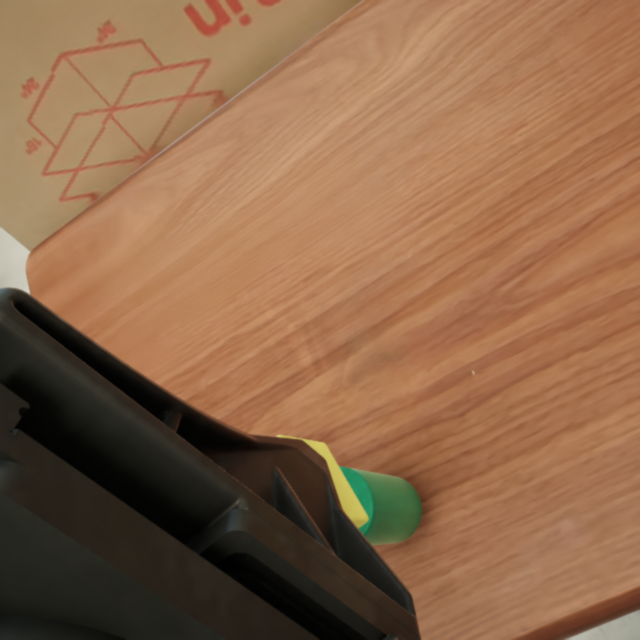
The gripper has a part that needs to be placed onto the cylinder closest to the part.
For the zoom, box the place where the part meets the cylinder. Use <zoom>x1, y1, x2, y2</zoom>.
<zoom>260, 380, 450, 570</zoom>
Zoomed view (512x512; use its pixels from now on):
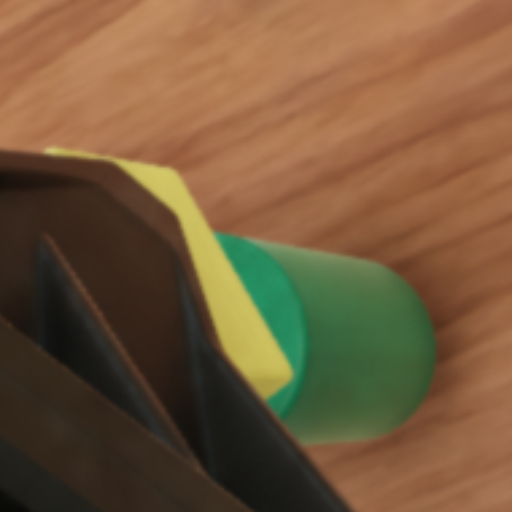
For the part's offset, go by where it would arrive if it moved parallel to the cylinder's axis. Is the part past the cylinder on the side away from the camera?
No
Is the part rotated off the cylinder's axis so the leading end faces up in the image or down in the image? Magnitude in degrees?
1.4° up
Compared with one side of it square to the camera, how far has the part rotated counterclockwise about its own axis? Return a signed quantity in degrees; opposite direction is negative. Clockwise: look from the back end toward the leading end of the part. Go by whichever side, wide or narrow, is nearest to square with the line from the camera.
+32.4
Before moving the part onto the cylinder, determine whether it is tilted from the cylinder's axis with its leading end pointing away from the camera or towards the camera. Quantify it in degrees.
5.4° towards
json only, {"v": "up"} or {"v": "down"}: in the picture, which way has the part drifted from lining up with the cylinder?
{"v": "up"}
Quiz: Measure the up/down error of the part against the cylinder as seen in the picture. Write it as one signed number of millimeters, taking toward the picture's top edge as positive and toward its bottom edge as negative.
+1 mm
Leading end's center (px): (152, 334)
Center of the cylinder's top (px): (205, 341)
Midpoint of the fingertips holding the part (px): (35, 270)
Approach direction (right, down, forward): [0.43, 0.27, 0.86]
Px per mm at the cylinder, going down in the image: 7.6
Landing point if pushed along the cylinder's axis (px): (225, 336)
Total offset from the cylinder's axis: 3 mm
